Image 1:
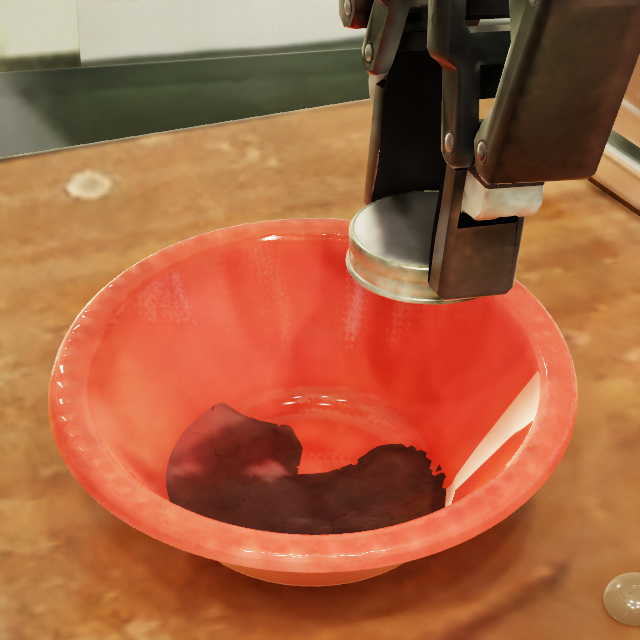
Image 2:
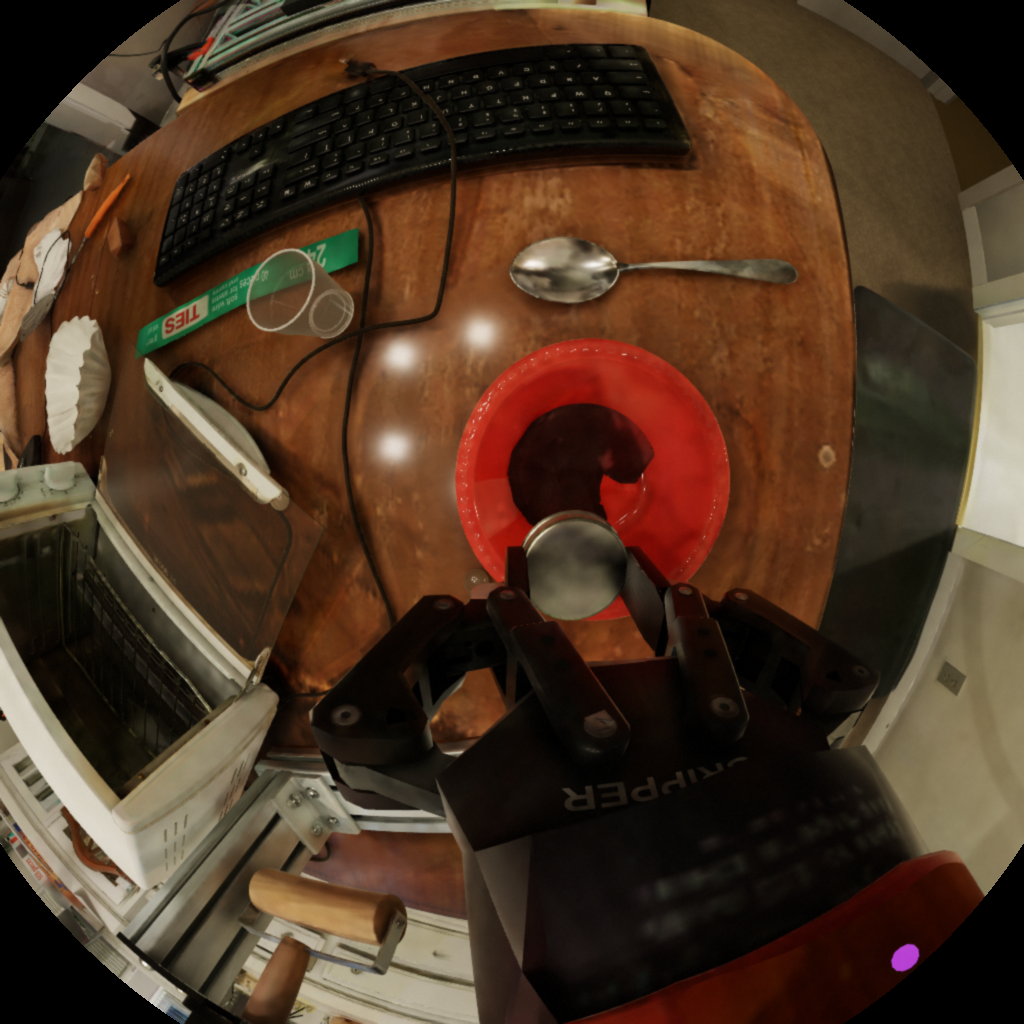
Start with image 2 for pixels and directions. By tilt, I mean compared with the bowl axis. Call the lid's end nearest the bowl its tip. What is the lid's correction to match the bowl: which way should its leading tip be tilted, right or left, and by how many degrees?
Right, 9 degrees
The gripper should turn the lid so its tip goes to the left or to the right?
So the tip goes to the right.
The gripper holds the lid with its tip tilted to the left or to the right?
The tip is tilted to the left.
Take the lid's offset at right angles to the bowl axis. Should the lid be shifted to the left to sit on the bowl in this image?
No
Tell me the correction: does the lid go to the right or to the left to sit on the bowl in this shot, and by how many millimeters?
To the right, 13.4 millimeters
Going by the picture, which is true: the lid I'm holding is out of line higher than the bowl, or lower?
lower
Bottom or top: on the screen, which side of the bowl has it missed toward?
bottom
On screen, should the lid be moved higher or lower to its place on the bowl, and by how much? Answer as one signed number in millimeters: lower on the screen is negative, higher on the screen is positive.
+28.3 mm
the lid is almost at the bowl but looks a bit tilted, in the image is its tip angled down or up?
its tip is angled up.
